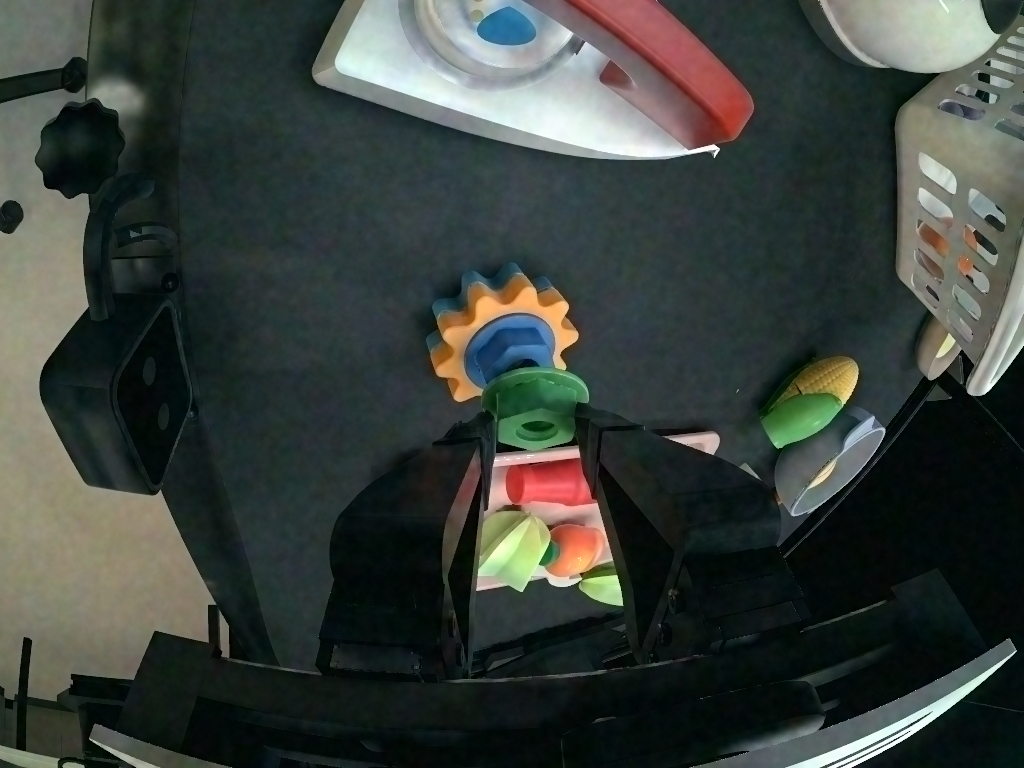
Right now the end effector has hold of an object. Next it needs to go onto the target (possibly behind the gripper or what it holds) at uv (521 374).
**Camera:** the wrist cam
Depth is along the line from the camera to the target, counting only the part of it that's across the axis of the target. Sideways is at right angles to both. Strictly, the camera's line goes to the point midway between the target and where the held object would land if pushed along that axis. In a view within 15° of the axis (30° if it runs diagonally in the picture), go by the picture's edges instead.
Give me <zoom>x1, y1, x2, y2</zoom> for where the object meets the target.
<zoom>410, 310, 610, 510</zoom>
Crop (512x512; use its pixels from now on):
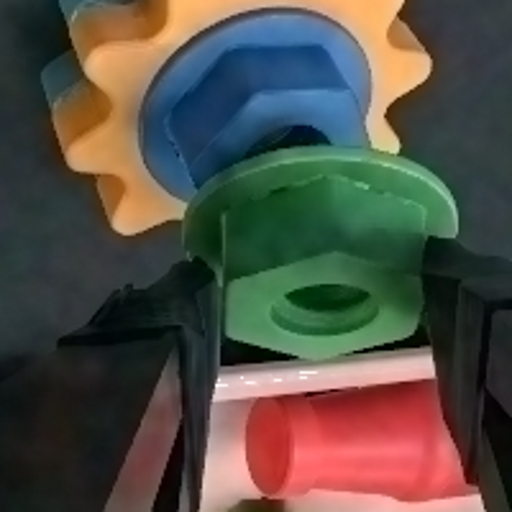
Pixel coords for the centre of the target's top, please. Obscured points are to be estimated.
(286, 165)
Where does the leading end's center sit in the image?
(319, 223)
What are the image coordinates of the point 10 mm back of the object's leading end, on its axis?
(323, 293)
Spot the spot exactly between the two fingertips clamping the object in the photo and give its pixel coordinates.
(313, 267)
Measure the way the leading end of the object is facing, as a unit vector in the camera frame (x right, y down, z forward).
[-0.02, -0.82, 0.56]
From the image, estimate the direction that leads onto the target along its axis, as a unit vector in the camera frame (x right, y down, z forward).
[-0.33, -0.64, 0.69]
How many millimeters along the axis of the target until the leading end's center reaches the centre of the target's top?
12 mm
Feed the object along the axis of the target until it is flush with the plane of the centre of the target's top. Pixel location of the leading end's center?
(286, 163)
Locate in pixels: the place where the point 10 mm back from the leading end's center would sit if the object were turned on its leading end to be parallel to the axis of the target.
(349, 279)
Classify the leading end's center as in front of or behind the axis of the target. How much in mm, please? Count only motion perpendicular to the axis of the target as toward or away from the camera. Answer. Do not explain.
0 mm
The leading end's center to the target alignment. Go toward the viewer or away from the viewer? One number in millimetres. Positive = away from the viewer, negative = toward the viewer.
0
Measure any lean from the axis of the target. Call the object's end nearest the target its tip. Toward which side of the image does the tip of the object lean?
Right
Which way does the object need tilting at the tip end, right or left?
Left
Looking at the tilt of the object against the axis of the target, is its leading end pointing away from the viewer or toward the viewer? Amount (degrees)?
toward, 6°
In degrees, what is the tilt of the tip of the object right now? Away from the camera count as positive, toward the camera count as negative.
-6°
